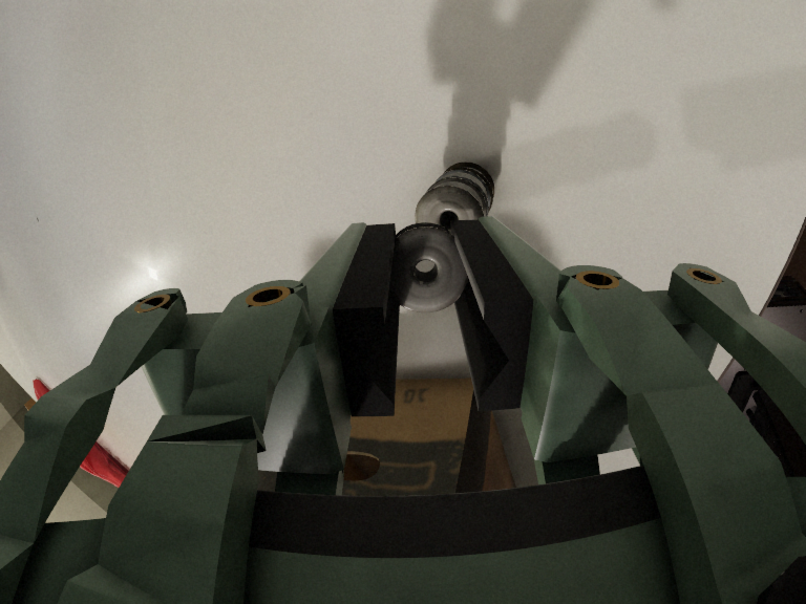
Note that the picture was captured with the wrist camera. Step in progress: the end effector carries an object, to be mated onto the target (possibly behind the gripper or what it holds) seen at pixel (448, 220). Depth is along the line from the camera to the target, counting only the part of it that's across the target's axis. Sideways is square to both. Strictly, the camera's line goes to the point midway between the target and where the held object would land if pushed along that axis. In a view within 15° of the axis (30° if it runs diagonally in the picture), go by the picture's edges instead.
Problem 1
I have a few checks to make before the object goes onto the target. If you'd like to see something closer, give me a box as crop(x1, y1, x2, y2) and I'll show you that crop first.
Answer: crop(340, 160, 510, 330)
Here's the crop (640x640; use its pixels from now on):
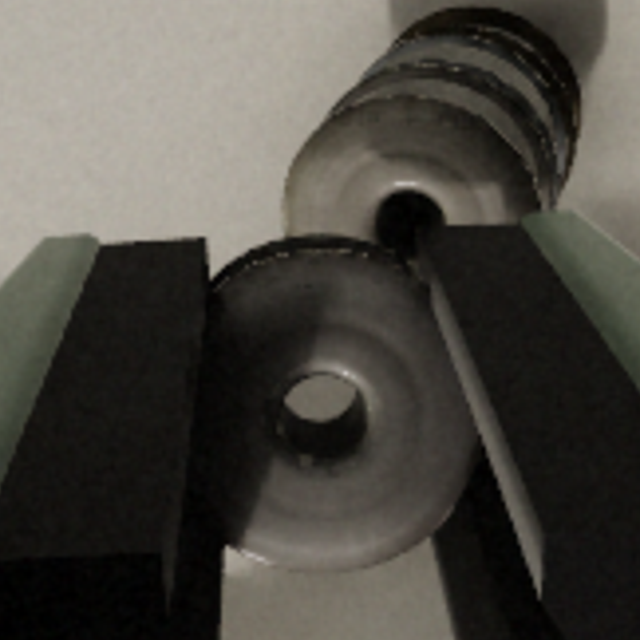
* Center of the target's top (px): (409, 226)
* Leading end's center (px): (318, 381)
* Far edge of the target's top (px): (355, 332)
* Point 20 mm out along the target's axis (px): (361, 324)
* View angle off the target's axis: 23°
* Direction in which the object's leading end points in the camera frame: [0.03, -0.31, 0.95]
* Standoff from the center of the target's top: 18.4 mm
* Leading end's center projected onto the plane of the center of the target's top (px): (367, 285)

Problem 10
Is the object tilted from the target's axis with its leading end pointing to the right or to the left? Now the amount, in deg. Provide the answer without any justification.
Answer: 7° left

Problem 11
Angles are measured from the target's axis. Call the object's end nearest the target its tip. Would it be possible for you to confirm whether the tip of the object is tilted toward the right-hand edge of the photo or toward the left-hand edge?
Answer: It is tilted toward the left-hand edge.

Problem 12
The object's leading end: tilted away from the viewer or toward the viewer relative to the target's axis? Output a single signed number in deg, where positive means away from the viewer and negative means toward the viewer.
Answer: 20

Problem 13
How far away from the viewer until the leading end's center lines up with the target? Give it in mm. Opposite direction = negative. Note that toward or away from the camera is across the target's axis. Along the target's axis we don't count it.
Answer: -6.6

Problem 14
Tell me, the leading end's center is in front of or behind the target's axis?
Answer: Behind
